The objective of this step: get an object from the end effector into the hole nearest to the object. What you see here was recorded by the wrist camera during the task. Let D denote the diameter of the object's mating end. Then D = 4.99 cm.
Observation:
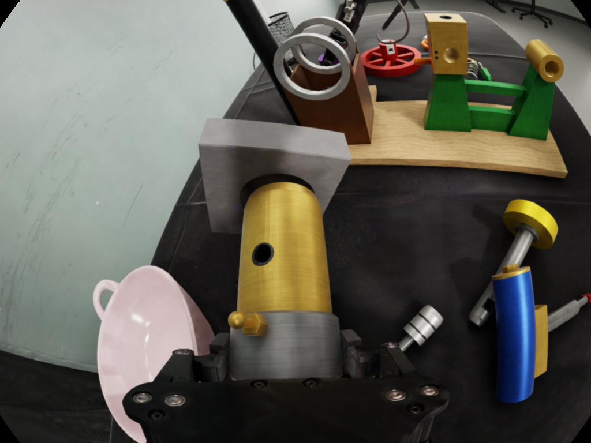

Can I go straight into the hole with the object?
Not yet. Move the object 4 mm left and 5 mm farther from the camera. Then guide it straight in.
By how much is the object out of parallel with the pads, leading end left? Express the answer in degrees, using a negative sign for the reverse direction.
0
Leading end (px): [282, 205]
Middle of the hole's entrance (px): [277, 199]
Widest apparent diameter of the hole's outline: 76 px
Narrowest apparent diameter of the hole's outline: 46 px
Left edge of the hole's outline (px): [239, 200]
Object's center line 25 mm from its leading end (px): [283, 238]
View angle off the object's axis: 53 degrees
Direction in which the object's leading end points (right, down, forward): [-0.04, -0.84, 0.54]
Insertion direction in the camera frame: [-0.05, -0.85, 0.52]
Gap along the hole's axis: 9 mm
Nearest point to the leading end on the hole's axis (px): [277, 209]
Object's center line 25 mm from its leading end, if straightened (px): [283, 238]
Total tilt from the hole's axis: 1 degree
